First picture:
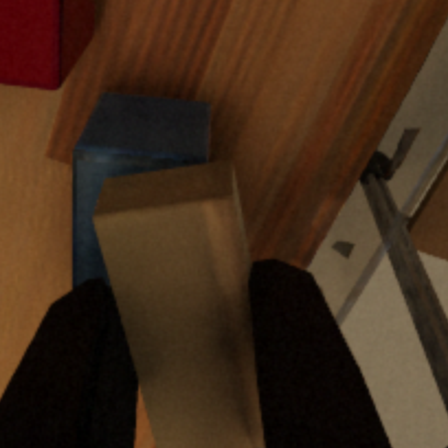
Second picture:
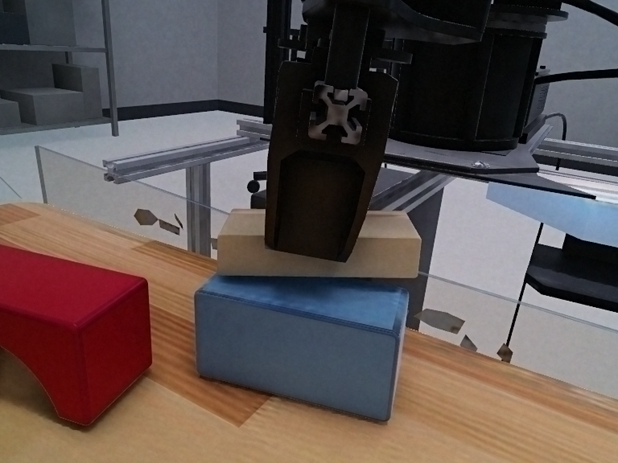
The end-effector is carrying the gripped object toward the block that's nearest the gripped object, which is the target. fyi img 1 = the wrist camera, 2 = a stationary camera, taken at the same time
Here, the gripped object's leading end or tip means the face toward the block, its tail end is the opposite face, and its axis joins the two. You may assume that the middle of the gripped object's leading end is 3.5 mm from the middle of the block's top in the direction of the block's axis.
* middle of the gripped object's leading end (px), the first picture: (195, 292)
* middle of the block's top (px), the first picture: (133, 275)
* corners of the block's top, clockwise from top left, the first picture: (69, 149), (209, 163), (186, 380), (69, 368)
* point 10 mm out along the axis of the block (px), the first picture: (125, 310)
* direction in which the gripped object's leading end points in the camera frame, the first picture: [0.04, -0.32, 0.95]
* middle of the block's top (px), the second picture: (305, 288)
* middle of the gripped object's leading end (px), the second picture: (316, 260)
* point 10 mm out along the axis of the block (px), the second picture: (307, 258)
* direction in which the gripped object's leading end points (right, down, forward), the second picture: [-0.01, 0.94, 0.35]
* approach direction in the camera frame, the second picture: [-0.07, 0.93, 0.36]
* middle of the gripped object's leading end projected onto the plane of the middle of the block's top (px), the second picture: (316, 270)
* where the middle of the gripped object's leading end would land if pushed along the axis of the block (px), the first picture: (196, 280)
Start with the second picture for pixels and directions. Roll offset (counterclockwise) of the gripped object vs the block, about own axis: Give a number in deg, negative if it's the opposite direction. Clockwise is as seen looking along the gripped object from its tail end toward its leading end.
+16
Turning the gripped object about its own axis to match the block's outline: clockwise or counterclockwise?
clockwise
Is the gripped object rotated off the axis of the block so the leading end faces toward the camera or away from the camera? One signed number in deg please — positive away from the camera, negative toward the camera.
-1
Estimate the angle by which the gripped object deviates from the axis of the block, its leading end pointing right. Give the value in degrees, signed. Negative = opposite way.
+3
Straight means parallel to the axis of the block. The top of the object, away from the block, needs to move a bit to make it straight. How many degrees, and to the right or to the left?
3° to the right
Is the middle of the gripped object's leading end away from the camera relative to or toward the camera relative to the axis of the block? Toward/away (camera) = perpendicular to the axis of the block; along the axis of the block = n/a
away
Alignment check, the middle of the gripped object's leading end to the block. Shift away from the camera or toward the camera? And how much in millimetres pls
13.5 mm toward
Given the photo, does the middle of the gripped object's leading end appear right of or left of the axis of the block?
right
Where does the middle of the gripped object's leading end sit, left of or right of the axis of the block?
right
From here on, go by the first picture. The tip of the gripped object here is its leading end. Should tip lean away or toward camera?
toward
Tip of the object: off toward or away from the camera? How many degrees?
Away, 4°
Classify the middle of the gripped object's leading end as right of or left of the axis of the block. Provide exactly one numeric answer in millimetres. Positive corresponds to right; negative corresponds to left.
+13.8
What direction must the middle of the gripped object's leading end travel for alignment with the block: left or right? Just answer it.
left
